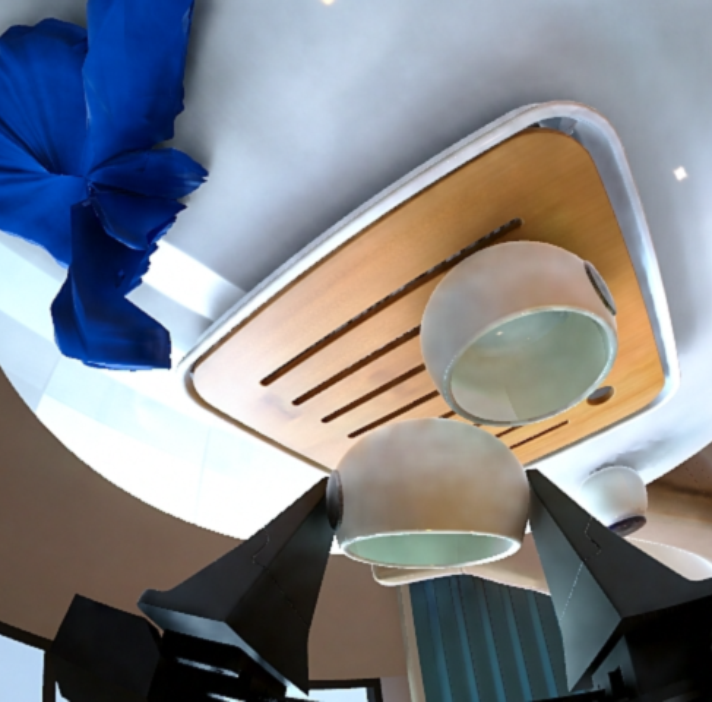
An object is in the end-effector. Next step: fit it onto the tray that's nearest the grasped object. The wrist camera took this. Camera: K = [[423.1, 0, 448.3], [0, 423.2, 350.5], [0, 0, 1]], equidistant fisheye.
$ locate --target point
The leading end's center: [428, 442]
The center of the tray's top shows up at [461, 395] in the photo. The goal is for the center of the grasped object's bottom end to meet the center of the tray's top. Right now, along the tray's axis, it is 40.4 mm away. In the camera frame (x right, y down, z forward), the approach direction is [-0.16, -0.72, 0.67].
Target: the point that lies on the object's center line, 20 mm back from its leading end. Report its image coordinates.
[429, 495]

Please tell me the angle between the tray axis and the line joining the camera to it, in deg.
54 degrees

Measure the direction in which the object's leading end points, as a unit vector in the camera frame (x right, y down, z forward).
[-0.04, -0.77, 0.63]

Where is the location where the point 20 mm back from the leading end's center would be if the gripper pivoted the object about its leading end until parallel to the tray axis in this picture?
[436, 493]

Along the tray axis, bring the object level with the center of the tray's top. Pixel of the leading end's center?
[416, 359]

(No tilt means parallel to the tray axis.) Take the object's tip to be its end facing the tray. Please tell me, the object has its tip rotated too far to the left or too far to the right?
Too far to the right.

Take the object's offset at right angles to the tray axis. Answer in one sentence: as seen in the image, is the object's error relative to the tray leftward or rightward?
Its error is leftward.

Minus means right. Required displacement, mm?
-16.9 mm

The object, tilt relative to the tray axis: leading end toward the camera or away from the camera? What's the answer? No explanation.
Toward

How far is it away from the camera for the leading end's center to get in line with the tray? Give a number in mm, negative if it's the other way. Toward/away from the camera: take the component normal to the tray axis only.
30.5
